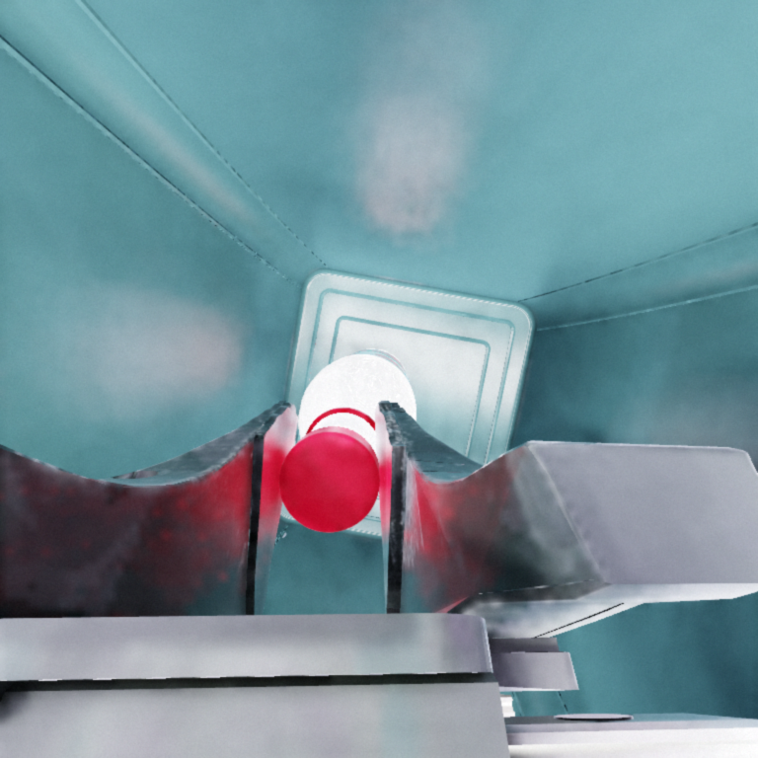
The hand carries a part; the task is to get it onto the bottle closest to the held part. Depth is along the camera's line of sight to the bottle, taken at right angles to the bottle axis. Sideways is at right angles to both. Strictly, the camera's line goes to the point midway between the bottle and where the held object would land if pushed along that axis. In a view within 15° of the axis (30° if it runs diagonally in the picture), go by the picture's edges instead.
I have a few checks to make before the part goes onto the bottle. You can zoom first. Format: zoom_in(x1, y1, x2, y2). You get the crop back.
zoom_in(260, 400, 420, 560)
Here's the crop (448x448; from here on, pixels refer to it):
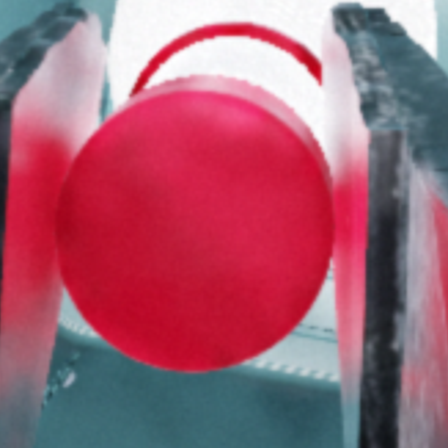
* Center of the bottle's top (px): (220, 164)
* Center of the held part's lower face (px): (204, 204)
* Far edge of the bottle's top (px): (182, 249)
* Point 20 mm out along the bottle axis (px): (195, 220)
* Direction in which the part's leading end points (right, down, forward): [-0.02, 0.00, 1.00]
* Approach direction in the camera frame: [0.04, -0.11, 0.99]
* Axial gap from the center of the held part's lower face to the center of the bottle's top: 7.7 mm
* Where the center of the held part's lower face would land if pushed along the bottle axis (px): (214, 183)
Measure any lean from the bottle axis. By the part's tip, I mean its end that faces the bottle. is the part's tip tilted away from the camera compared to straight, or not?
yes
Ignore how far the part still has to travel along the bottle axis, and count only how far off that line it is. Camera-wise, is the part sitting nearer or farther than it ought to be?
farther
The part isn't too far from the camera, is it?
Yes, it is.
